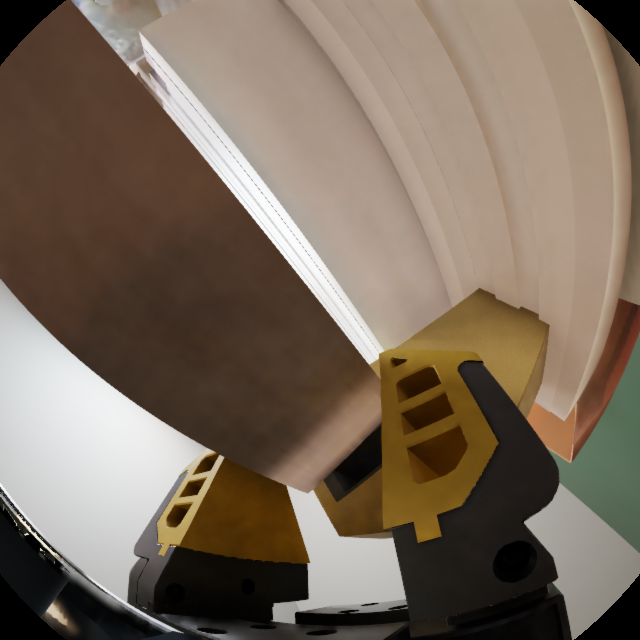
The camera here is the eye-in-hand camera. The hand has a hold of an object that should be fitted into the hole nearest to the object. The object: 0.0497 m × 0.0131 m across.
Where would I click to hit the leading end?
(344, 441)
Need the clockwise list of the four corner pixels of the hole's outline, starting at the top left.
(329, 468), (417, 390), (439, 409), (345, 492)
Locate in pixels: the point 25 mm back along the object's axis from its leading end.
(308, 414)
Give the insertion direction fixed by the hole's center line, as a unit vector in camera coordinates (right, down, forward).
[0.52, 0.64, 0.57]
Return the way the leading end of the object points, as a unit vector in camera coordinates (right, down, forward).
[0.54, 0.65, 0.54]
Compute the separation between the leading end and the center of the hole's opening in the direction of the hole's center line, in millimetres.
13.0 mm
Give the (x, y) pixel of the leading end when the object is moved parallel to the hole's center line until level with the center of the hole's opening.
(359, 450)
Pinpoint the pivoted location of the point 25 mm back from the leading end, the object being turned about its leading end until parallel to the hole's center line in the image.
(309, 415)
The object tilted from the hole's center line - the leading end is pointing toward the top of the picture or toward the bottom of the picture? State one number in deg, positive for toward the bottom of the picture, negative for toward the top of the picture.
2
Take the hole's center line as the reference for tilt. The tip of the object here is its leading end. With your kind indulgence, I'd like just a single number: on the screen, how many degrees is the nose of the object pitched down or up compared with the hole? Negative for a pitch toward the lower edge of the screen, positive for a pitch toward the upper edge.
-2°
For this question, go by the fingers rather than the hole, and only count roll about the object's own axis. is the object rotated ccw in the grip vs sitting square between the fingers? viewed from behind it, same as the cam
yes
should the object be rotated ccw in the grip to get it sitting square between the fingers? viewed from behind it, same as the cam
no
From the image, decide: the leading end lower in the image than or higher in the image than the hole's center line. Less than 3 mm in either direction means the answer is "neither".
neither
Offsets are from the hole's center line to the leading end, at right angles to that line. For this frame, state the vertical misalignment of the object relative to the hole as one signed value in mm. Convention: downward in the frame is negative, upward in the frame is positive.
-1.1 mm
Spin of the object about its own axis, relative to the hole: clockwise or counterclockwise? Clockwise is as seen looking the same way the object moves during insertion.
counterclockwise
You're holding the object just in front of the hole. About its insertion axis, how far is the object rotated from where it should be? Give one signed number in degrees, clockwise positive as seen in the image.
-6°
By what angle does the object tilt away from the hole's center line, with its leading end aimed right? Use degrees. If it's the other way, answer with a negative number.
1
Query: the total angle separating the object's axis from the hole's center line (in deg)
2 degrees
